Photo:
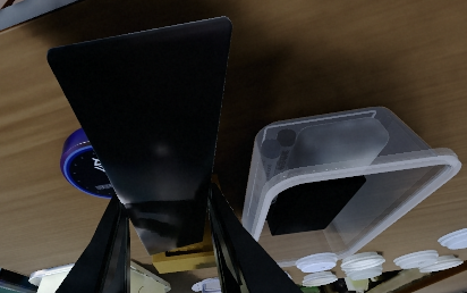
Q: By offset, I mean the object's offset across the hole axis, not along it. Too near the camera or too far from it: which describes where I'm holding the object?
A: Too far from it.

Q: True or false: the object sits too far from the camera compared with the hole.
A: True

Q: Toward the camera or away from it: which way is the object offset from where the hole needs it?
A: Away

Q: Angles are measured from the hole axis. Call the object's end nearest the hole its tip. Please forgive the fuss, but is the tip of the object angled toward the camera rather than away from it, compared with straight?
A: No

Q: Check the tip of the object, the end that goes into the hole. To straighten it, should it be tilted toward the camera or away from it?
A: Toward the camera

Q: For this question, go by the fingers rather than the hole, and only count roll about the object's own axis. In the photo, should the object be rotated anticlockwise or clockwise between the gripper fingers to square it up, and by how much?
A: It should be rotated 10° clockwise between the fingers.

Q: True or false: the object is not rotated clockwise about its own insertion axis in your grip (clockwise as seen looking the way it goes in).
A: True

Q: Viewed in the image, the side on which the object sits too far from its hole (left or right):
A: Left

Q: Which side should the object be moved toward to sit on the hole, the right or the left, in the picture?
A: right

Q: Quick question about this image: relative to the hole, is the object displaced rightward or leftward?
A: It's displaced leftward.

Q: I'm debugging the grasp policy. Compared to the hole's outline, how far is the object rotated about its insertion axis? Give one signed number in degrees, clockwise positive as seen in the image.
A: -10°

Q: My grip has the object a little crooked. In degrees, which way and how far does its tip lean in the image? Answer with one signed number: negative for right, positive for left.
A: 4°

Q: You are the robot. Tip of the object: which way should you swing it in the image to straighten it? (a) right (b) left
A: a
